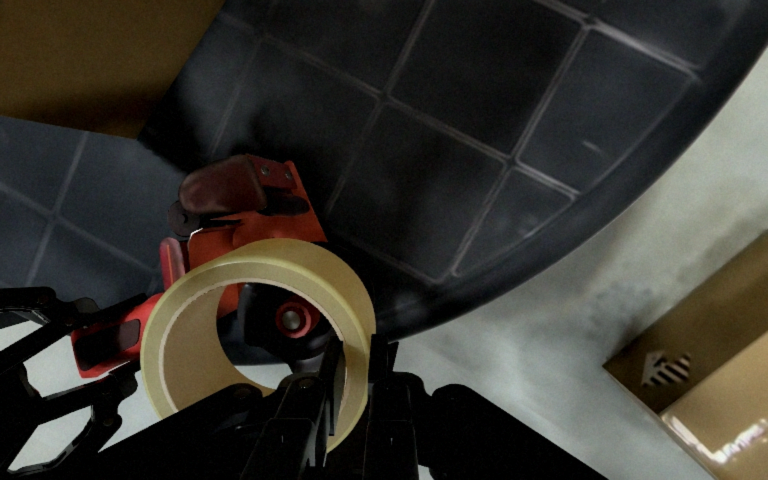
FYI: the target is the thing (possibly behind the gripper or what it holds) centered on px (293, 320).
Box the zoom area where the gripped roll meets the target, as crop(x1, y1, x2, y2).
crop(150, 180, 430, 460)
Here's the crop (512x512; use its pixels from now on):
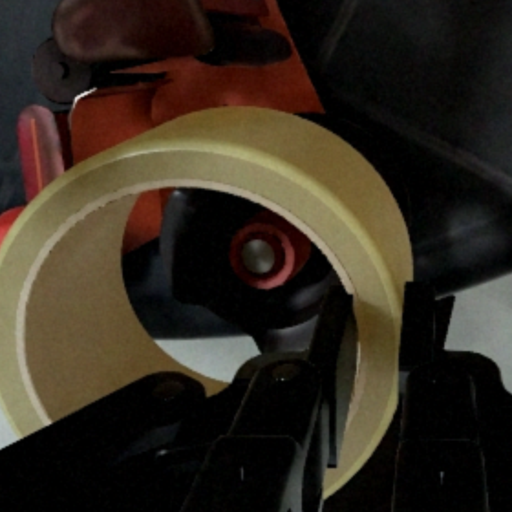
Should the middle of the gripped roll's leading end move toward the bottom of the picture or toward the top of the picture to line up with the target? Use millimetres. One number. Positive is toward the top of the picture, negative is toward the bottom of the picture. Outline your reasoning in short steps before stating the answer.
Leading end at [248, 267], target at [261, 256]
Gap along the axis ≈ 13.7 mm
Pushed straight on, it lands at [265, 253]
Its miss has a component of 3.2 px toward the top of the picture
Scale that way ≈ 3.05 px/mm
Offset = 3.2 / 3.05 = 1.0 mm
Answer: -1.0
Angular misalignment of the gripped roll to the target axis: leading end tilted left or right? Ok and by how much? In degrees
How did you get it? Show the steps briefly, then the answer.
Leading end at [248, 267]
30 mm back along its center line: [217, 312]
If it were straight, that would be at [203, 305]
The difference has a component of 13.6 px right
At about 3.72 px/mm, that's 13.6 / 3.72 = 3.7 mm
Its back end leans asin(3.7 / 30) = 7° that way, so its leading end points left
Answer: left, 7 degrees
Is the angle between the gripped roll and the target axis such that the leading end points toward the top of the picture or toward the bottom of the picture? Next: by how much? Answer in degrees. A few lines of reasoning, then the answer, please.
Leading end at [248, 267]
30 mm back along its center line: [217, 312]
If it were straight, that would be at [203, 305]
The difference has a component of 7.0 px toward the bottom of the picture
At about 3.78 px/mm, that's 7.0 / 3.78 = 1.9 mm
Its back end leans asin(1.9 / 30) = 4° that way, so its leading end points toward the top of the picture
Answer: up, 4 degrees
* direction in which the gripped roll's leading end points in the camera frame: [0.01, -0.16, 0.99]
